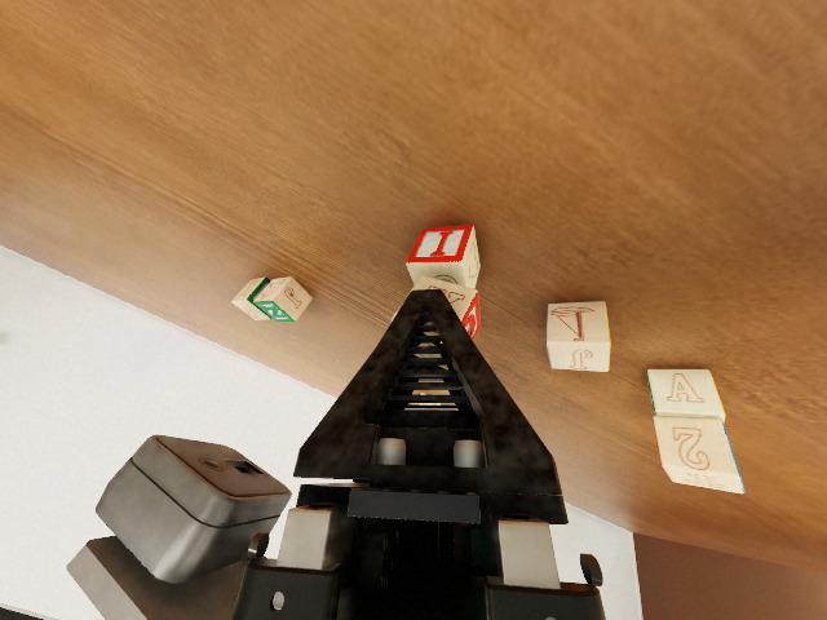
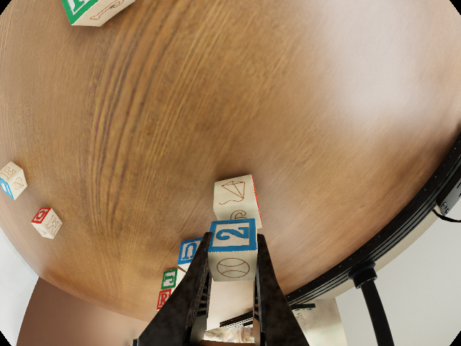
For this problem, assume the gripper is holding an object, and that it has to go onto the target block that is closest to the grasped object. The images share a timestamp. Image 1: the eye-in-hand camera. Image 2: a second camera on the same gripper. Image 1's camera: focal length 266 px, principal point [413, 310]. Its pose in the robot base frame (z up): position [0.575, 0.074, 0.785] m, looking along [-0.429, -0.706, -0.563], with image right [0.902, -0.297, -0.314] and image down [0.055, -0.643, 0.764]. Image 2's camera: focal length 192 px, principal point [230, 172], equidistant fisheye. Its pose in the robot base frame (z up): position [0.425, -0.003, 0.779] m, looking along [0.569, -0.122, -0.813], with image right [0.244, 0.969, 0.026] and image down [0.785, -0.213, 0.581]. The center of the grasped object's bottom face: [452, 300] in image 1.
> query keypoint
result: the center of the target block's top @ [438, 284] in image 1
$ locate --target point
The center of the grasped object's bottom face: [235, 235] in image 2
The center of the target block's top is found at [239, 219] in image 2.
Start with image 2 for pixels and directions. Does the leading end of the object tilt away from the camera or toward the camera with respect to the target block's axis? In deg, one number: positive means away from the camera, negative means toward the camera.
13
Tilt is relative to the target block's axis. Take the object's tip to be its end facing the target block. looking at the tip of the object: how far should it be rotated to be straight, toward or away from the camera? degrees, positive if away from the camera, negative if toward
-13°
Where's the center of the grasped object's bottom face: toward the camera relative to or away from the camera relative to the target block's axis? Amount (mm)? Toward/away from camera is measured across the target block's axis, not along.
Away, 9 mm
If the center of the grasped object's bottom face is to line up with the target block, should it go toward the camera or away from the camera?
Toward
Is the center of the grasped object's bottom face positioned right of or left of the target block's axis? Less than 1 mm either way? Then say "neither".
Left
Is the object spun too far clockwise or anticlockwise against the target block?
clockwise
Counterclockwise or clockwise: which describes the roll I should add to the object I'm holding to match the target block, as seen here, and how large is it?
Counterclockwise, 6°.
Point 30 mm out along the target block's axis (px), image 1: [421, 330]
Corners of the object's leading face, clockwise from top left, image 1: [421, 273], [479, 289], [481, 325], [432, 309]
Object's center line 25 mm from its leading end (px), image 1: [429, 340]
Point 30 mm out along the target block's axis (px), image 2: [242, 257]
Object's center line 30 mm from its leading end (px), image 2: [233, 268]
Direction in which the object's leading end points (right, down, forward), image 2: [0.07, -0.39, 0.92]
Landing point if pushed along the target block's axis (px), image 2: [235, 228]
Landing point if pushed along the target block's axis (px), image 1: [455, 290]
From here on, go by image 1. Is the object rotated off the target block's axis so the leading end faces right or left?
Right
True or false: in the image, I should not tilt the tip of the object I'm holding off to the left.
False
